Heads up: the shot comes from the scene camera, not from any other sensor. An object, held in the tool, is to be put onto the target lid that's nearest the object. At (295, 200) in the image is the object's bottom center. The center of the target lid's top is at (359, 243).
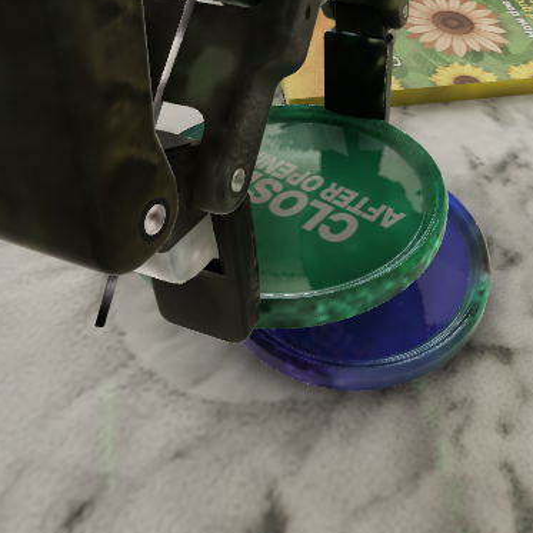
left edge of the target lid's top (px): (219, 239)
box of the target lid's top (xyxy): [217, 157, 488, 374]
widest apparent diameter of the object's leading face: 321 px
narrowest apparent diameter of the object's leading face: 206 px
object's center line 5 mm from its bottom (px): (295, 187)
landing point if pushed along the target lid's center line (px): (294, 250)
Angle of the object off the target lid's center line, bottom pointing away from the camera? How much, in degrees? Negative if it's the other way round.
-5
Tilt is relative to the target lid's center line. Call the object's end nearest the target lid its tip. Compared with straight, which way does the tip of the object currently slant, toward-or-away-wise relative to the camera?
Toward the camera
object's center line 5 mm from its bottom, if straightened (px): (295, 188)
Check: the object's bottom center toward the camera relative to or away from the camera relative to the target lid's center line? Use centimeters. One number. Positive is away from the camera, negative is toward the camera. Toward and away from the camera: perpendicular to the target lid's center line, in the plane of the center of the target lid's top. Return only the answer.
-0.33
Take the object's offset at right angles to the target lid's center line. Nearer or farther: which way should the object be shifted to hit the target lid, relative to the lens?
Farther
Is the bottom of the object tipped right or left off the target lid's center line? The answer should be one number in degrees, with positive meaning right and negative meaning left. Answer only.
1
